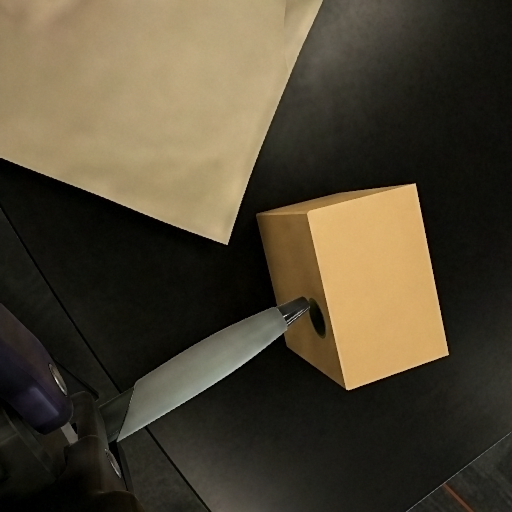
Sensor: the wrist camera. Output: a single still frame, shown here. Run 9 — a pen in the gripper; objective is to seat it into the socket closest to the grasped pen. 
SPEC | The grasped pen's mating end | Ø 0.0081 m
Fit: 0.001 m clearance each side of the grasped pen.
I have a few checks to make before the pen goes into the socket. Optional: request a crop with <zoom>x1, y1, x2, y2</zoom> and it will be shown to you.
<zoom>200, 220, 360, 380</zoom>
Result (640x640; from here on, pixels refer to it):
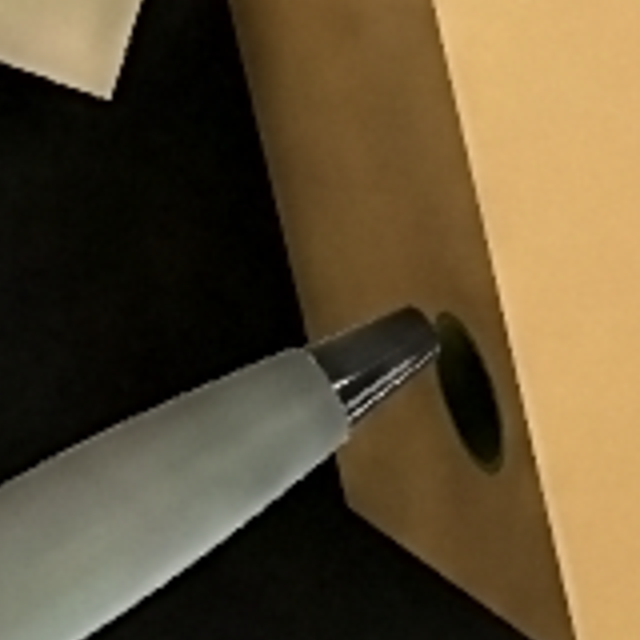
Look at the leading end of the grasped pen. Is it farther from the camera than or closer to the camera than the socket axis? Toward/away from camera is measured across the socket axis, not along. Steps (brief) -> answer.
Leading end at (425, 329), socket at (467, 392)
Gap along the axis ≈ 2.8 mm
Pushed straight in, it lands at (463, 317)
Its miss has a component of 19.3 px closer to the camera
Scale that way ≈ 4.74 px/mm
Offset = 19.3 / 4.74 = 4.1 mm
Answer: closer
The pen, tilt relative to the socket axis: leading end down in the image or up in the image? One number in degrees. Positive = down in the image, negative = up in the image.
-14
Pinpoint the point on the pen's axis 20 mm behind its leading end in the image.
(169, 484)
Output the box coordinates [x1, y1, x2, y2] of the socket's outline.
[436, 321, 500, 464]
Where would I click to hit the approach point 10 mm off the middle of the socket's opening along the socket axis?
(331, 435)
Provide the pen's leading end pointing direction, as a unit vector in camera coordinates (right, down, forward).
[0.84, -0.47, 0.27]
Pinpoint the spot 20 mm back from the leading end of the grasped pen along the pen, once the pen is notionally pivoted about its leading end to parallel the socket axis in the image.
(139, 415)
